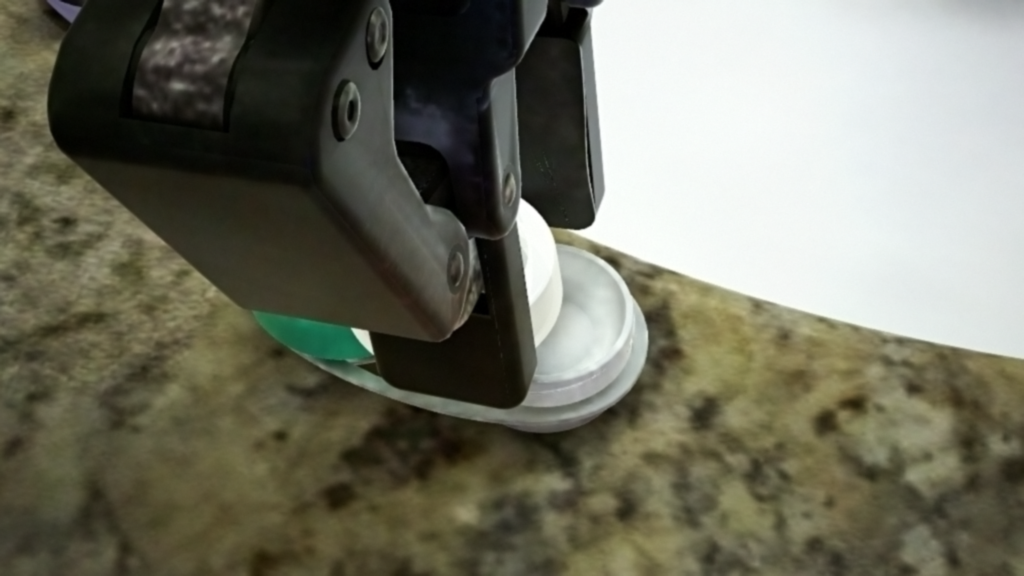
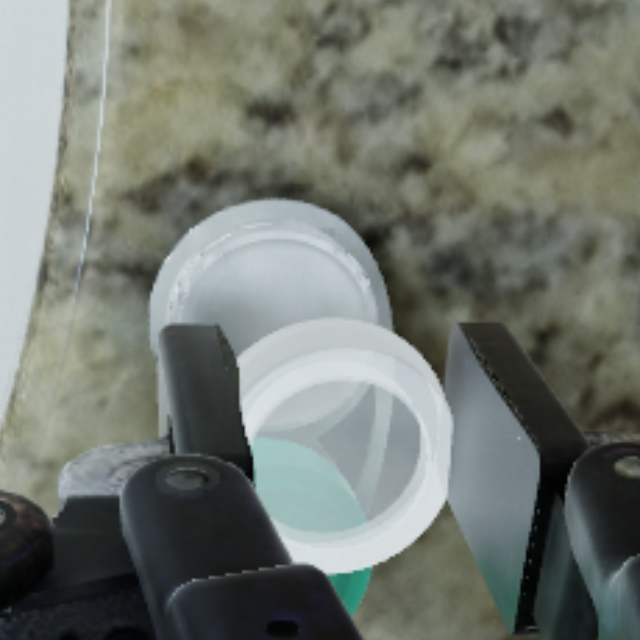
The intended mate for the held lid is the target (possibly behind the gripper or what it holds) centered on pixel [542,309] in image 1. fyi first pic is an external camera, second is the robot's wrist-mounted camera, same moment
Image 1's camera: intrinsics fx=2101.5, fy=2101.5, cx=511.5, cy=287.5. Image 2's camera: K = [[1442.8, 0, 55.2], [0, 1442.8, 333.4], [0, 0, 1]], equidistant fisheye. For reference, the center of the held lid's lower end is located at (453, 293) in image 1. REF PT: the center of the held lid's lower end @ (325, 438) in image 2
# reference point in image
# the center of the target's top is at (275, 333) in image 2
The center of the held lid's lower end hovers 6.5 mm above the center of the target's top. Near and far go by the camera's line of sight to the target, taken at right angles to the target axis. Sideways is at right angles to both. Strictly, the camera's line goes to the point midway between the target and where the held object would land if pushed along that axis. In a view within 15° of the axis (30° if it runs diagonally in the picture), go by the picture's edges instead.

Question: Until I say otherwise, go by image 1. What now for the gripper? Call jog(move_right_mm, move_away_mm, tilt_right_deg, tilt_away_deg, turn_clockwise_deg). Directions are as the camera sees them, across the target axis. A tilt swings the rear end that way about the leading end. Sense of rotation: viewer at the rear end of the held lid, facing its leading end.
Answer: jog(13.1, 1.8, 0, 0, 0)
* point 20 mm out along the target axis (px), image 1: (542, 219)
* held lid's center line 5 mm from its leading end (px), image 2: (332, 453)
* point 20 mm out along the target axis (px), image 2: (299, 387)
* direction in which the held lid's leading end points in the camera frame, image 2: [0.00, -0.32, 0.95]
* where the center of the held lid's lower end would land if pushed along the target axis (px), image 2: (317, 419)
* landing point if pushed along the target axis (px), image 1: (454, 322)
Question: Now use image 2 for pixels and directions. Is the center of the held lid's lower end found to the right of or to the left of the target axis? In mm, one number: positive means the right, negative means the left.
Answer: 0
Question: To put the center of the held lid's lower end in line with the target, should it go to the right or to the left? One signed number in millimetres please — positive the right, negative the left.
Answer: 0
